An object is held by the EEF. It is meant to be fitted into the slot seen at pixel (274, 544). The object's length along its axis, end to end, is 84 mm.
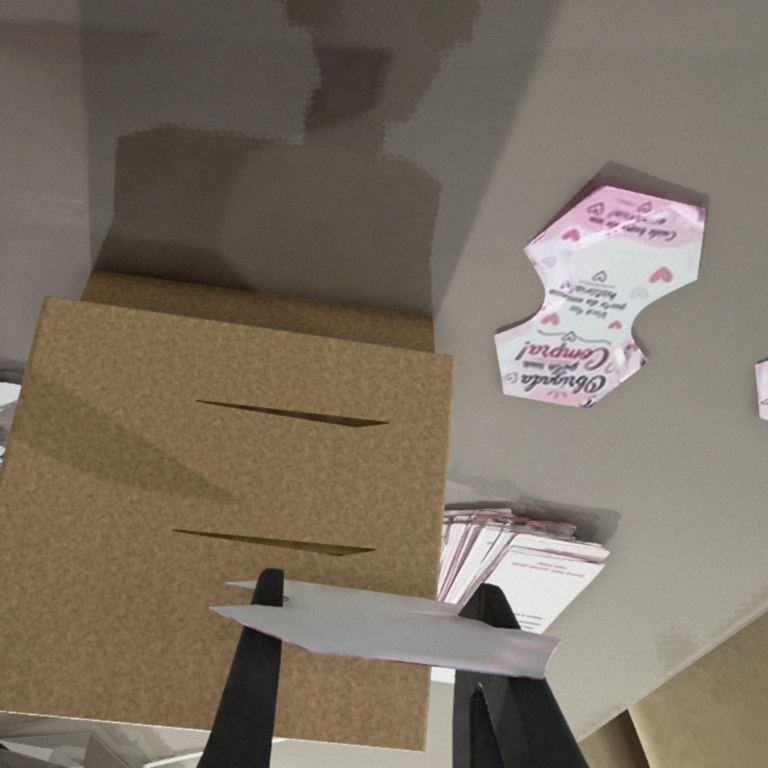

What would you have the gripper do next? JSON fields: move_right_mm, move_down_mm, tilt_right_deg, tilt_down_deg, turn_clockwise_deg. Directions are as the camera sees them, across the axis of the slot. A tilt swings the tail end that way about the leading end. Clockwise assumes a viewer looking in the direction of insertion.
{"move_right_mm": -16.4, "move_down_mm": -10.8, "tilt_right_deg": 0, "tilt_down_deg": -9, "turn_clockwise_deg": 0}
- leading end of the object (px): [351, 588]
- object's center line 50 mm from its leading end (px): [384, 621]
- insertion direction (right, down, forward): [-0.14, 0.30, 0.94]
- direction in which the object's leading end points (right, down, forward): [-0.14, 0.14, 0.98]

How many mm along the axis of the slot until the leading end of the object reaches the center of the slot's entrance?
Hard to tell when looking along the axis: probably 10 to 31 mm. A look from the side would help.
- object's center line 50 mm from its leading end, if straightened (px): [384, 567]
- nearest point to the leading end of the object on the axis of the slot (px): [275, 536]
